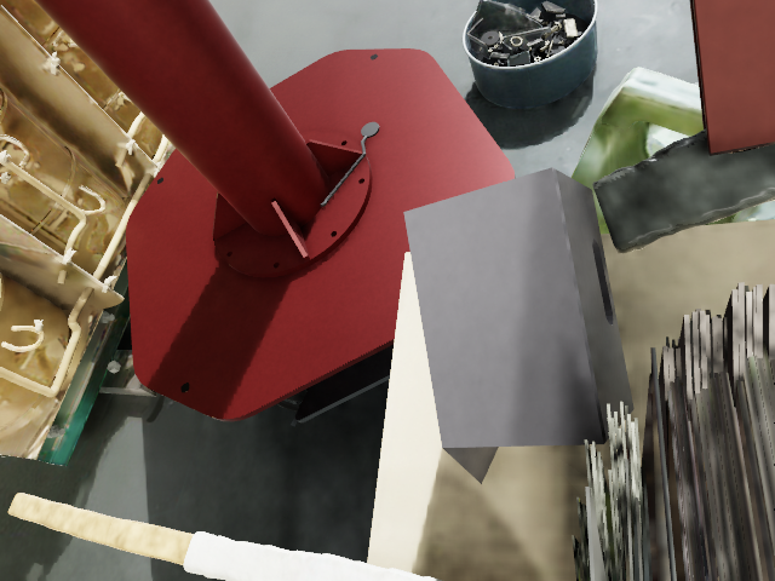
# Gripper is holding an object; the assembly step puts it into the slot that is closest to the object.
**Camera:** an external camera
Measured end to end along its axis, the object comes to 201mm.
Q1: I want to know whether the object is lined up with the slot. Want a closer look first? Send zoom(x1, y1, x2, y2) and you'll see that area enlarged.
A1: zoom(395, 80, 775, 460)
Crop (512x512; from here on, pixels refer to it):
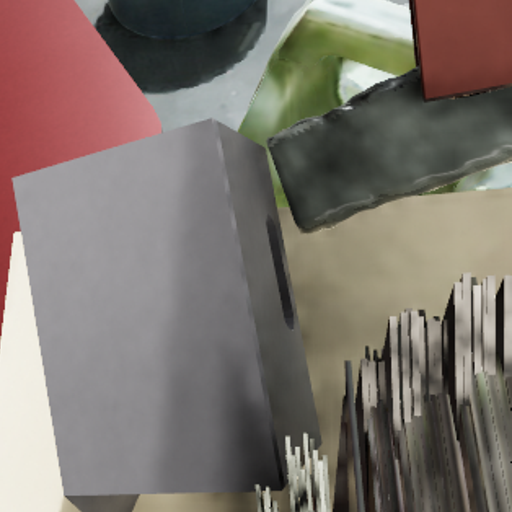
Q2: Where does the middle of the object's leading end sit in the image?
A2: (281, 187)
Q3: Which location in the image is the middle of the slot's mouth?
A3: (280, 271)
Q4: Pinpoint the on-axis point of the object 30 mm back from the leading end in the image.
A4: (444, 123)
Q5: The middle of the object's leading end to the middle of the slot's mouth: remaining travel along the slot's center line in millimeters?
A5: 3 mm
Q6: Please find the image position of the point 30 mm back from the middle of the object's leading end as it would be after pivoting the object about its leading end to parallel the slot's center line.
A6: (452, 147)
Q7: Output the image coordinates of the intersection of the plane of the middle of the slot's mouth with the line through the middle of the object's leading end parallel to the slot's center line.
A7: (265, 191)
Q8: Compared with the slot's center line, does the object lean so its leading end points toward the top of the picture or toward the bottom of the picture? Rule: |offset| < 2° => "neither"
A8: Down
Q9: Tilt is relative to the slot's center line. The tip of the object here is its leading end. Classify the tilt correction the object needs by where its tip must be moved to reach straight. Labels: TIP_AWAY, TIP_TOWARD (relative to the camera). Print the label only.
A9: TIP_AWAY
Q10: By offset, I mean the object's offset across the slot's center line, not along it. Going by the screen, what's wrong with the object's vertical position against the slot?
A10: It's high
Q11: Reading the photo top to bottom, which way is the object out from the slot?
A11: Toward the top
